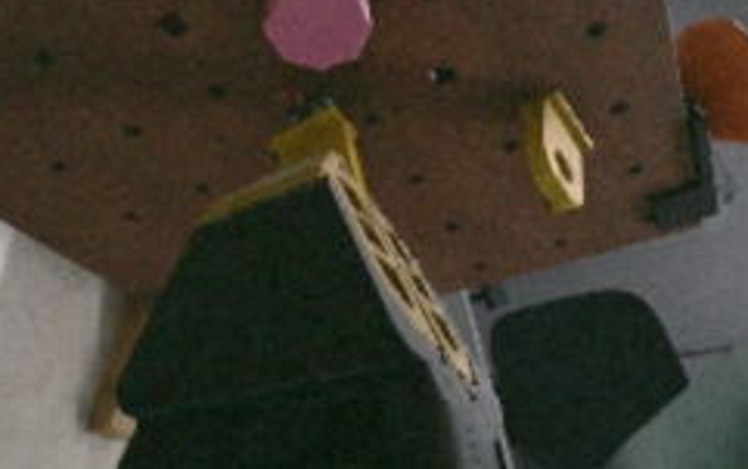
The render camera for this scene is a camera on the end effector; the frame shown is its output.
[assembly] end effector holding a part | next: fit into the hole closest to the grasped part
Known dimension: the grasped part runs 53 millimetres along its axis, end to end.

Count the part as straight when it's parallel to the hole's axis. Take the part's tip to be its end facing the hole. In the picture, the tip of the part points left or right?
left
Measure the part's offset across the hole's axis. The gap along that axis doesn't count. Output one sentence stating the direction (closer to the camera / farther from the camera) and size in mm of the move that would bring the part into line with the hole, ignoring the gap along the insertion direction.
Move it 3.1 mm farther from the camera.
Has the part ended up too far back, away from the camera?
No
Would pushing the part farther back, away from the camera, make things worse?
No
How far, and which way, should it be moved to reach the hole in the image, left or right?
4.1 mm left
